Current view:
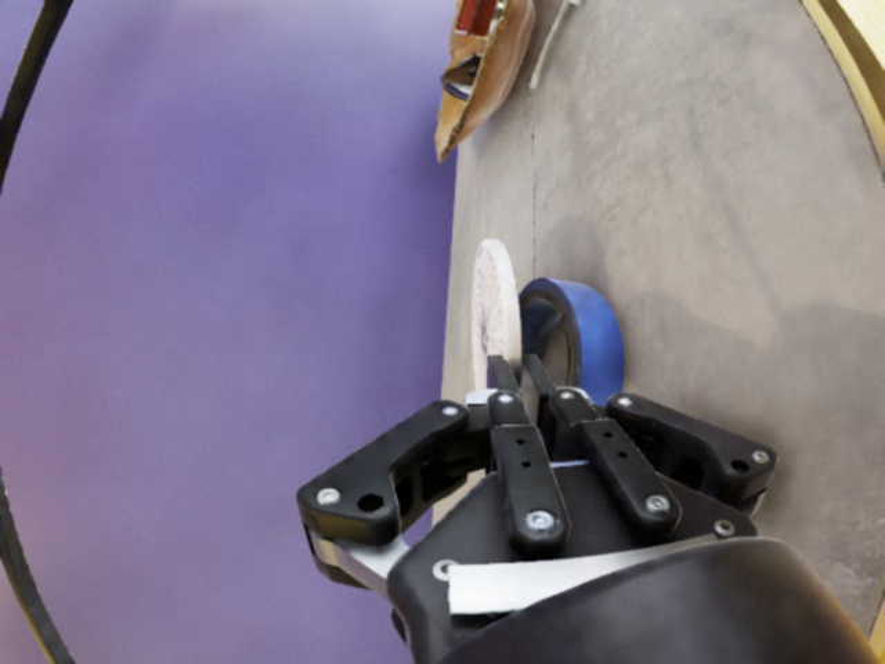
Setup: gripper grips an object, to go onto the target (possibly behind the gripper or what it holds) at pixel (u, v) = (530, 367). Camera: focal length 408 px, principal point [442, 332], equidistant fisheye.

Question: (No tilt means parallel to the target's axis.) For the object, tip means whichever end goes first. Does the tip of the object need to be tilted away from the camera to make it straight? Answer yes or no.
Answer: yes
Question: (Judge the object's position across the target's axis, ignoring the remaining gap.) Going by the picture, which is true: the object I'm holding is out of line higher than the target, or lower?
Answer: higher
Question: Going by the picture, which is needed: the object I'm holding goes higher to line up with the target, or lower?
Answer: lower
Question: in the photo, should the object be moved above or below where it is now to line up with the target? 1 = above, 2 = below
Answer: 2
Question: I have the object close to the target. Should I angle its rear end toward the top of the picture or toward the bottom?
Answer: Top
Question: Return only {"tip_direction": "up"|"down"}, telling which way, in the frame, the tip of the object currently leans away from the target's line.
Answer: {"tip_direction": "up"}
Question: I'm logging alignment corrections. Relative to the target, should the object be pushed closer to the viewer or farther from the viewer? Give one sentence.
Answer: It should be pushed closer to the viewer.
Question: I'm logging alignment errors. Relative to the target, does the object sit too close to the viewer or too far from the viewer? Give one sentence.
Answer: It sits too far from the viewer.
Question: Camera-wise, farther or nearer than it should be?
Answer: Farther
